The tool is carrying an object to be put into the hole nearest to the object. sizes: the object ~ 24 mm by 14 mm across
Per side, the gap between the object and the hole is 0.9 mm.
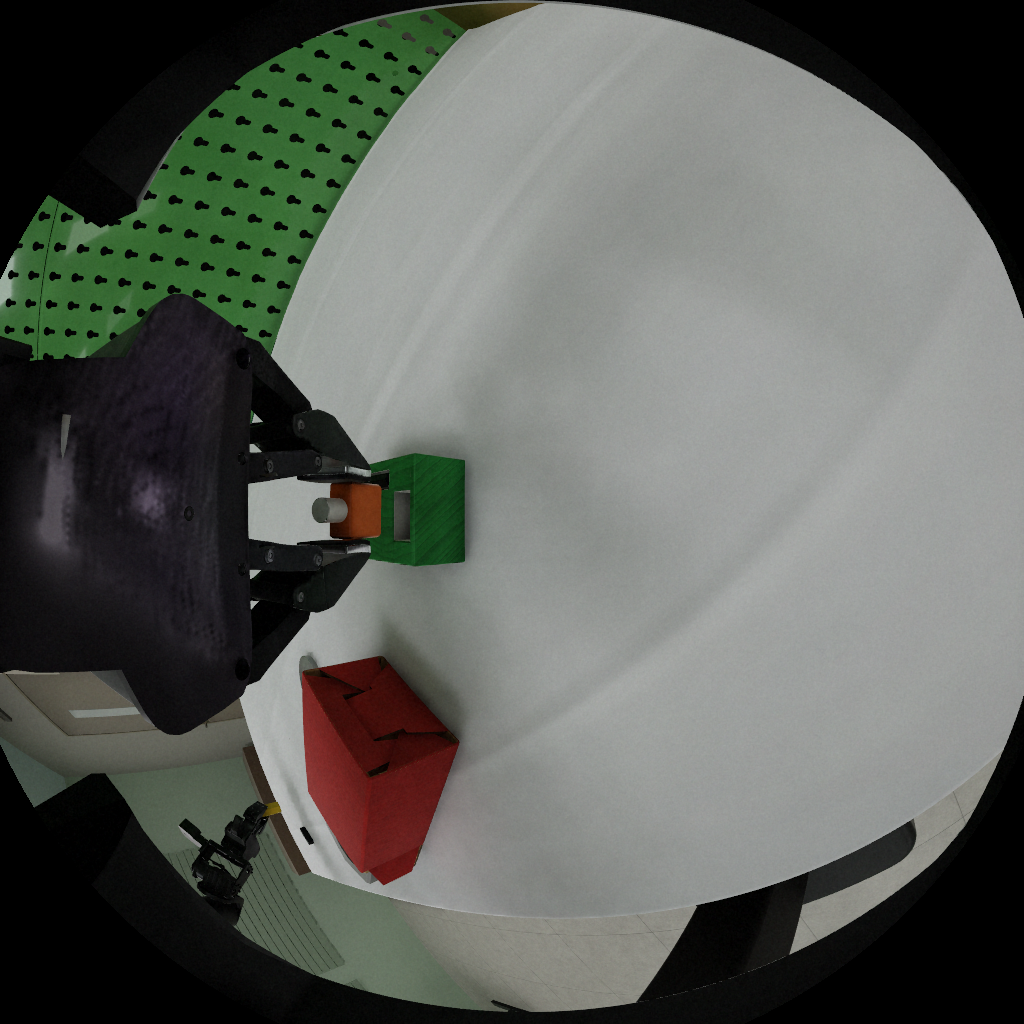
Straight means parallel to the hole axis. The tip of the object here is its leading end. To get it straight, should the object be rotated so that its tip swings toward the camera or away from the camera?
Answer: Toward the camera
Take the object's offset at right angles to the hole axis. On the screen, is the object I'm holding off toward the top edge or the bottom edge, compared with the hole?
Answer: top
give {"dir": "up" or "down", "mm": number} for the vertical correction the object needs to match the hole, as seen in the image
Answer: {"dir": "down", "mm": 2.2}
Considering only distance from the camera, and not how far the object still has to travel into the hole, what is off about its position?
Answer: It is too close to the camera
